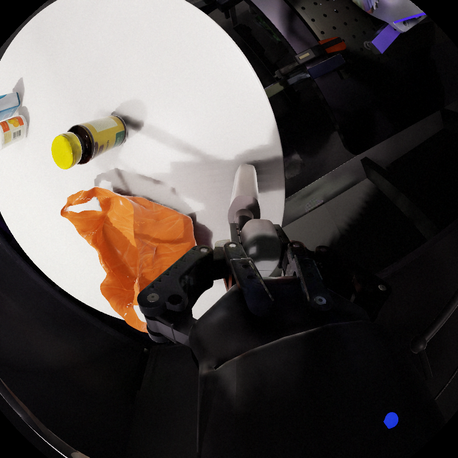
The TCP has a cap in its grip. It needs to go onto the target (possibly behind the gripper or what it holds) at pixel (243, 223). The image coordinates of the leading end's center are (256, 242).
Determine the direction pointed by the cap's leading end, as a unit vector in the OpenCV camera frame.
[-0.03, -0.57, 0.82]

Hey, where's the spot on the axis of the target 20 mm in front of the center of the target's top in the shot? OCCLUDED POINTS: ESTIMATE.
(242, 237)

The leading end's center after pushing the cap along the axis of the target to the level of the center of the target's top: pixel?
(255, 224)
